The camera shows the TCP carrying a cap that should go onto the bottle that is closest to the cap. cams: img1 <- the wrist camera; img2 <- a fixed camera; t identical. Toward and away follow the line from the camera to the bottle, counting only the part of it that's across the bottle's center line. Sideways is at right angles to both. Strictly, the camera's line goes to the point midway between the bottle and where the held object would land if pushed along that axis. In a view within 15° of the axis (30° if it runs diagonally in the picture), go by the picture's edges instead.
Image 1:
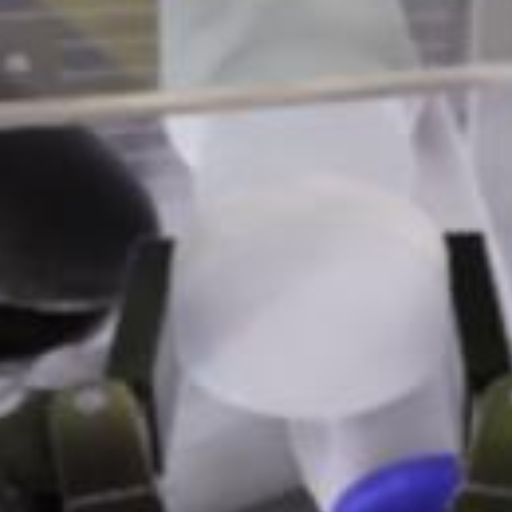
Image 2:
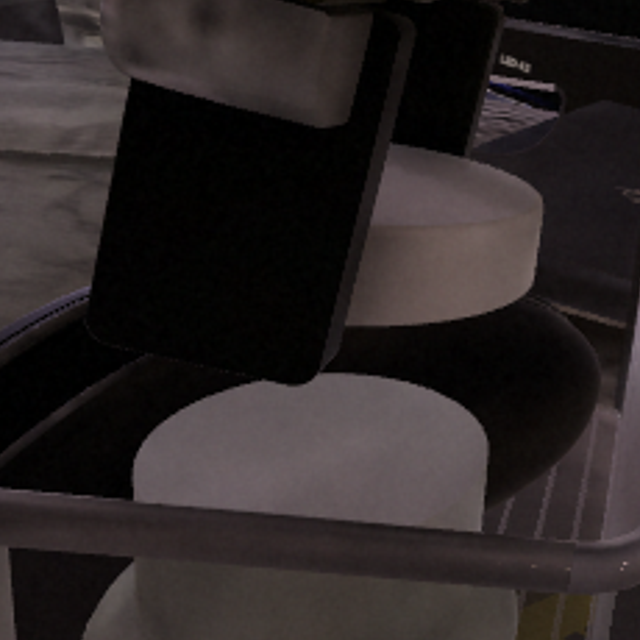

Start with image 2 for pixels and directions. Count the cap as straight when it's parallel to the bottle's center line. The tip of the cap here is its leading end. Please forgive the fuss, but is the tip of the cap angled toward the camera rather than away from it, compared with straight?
Yes
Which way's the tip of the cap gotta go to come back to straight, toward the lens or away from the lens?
Away
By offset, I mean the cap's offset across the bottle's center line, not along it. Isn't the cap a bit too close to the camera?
No
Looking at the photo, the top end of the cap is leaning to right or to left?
right
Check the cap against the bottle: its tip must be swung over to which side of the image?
Right
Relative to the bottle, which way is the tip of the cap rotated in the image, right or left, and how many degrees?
Left, 2 degrees
